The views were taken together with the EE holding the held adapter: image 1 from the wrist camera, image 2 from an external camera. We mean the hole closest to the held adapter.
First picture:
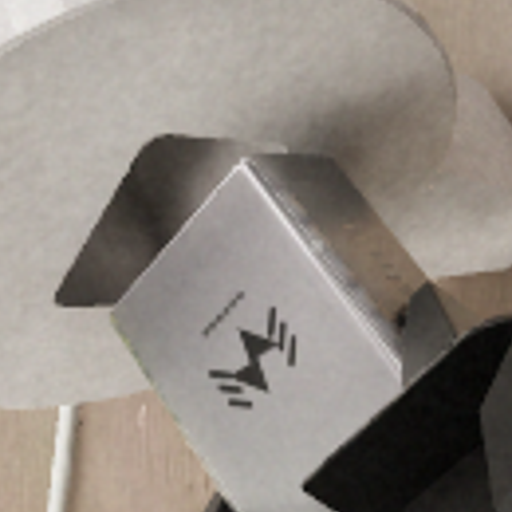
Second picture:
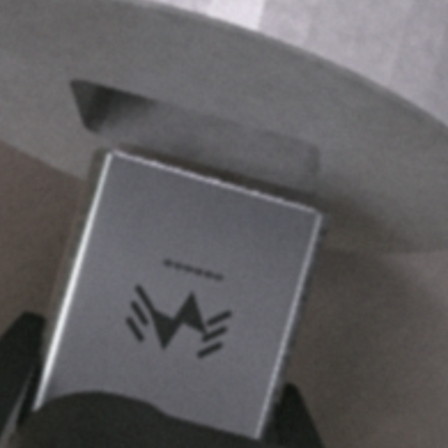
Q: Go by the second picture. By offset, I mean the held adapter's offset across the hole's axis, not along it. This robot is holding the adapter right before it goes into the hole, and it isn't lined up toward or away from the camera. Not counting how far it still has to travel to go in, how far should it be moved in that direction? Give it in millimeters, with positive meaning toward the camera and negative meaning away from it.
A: +6.1 mm

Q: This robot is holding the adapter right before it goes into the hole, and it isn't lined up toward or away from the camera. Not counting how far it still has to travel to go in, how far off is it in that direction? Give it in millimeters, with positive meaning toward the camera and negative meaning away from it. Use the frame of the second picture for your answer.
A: -6.1 mm

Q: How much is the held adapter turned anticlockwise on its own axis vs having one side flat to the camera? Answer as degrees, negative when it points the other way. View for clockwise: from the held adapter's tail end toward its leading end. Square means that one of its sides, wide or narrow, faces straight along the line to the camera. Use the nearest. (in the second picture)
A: -5

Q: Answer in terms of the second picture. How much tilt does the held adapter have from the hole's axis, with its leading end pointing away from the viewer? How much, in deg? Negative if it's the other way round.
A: -14

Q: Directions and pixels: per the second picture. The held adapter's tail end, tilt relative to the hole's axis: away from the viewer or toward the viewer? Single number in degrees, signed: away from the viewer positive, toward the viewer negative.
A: +14

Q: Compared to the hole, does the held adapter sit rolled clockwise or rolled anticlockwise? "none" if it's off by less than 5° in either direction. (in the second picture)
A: clockwise

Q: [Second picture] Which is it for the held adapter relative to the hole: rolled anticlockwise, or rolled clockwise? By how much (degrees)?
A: 12° clockwise

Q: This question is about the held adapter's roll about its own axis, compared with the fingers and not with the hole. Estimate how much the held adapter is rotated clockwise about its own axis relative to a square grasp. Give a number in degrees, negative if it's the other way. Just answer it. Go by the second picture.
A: -1

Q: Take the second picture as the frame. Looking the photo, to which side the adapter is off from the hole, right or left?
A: Right

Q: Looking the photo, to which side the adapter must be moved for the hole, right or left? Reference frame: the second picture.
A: Left

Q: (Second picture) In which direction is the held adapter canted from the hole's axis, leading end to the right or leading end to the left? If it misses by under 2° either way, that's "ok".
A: ok
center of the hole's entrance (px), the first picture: (168, 228)
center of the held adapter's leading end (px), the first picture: (219, 236)
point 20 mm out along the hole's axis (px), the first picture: (209, 320)
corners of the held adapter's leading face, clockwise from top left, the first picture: (247, 148), (338, 153), (196, 308), (98, 320)
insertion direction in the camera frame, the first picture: [-0.37, -0.74, 0.56]
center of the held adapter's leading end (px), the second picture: (211, 180)
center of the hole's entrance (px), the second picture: (197, 138)
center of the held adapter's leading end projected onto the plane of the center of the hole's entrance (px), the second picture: (218, 155)
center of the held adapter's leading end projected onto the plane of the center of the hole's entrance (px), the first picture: (209, 215)

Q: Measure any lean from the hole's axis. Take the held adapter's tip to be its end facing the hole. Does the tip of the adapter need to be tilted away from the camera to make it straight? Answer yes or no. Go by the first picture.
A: yes

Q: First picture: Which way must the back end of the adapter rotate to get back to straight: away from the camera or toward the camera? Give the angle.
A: Toward the camera, 10°
